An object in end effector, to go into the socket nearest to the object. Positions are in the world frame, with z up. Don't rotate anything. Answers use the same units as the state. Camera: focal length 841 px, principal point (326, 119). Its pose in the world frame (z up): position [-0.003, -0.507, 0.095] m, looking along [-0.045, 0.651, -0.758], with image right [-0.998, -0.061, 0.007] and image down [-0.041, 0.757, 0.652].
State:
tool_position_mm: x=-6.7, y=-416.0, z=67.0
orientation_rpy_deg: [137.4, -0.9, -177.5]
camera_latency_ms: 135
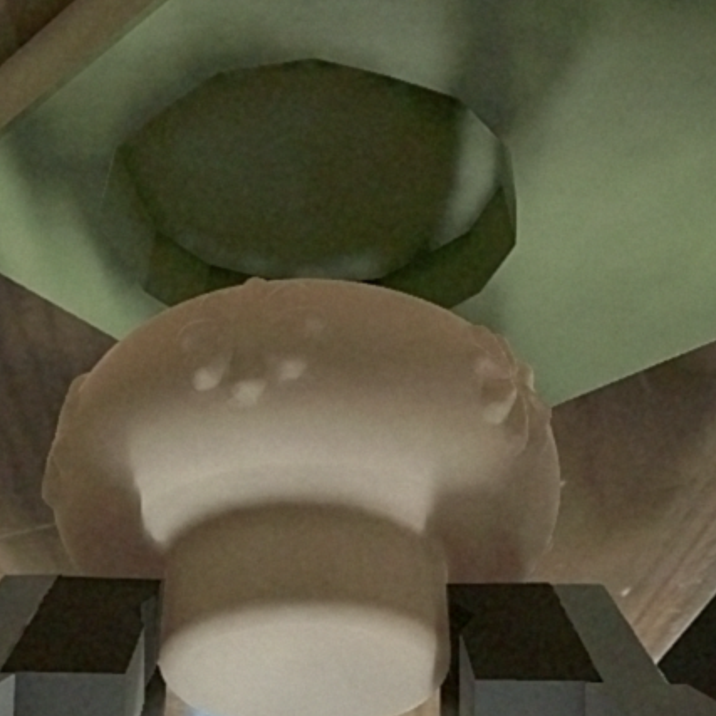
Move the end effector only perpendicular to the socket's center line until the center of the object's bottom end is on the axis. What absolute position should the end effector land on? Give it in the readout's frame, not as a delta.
x=-6.8, y=-421.2, z=67.0

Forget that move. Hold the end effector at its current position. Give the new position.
x=-6.7, y=-416.0, z=67.0
